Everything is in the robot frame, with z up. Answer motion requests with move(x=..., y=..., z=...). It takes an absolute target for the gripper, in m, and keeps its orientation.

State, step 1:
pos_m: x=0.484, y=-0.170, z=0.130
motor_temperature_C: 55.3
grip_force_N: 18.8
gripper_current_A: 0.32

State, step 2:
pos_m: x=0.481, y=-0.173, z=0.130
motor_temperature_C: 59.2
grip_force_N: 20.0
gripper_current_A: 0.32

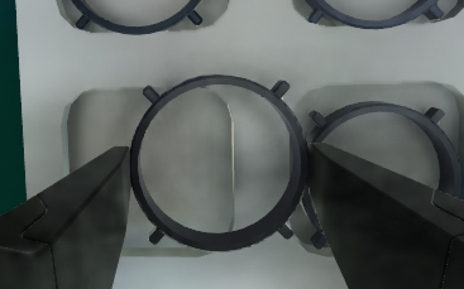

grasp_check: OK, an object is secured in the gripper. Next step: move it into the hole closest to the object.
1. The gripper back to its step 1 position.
move(x=0.484, y=-0.170, z=0.130)
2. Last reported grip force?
20.0 N
